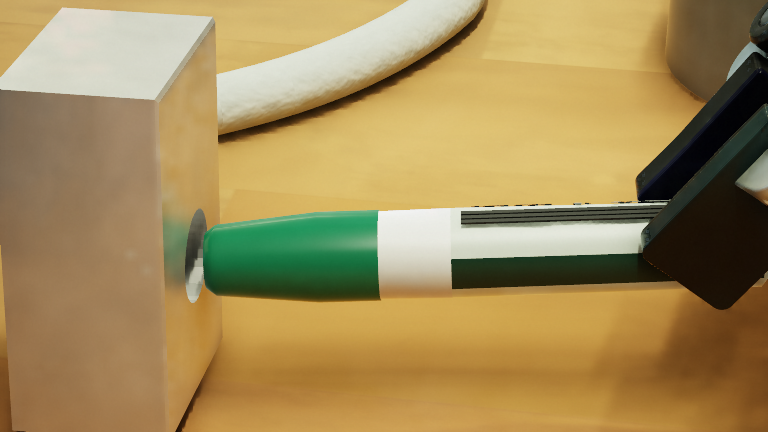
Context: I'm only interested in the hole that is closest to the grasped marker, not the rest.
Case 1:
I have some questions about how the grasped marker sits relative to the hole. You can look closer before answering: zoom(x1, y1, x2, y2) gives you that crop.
zoom(180, 42, 570, 432)
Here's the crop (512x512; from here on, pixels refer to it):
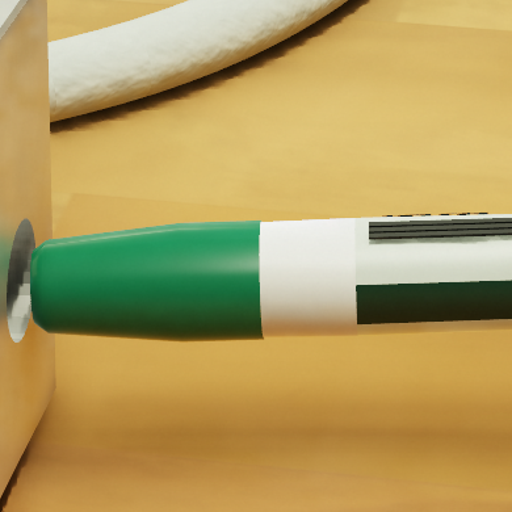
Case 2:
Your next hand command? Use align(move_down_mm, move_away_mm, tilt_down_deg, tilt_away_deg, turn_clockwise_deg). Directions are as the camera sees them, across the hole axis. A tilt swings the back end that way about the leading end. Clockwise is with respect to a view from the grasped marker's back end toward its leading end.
align(-0.8, -1.6, 6, -6, 0)
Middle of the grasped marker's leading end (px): (34, 286)
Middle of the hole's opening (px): (21, 280)
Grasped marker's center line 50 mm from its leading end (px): (370, 279)
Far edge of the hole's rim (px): (35, 281)
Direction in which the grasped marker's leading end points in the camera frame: [-1.00, 0.02, 0.05]
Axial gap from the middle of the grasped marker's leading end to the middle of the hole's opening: 2 mm
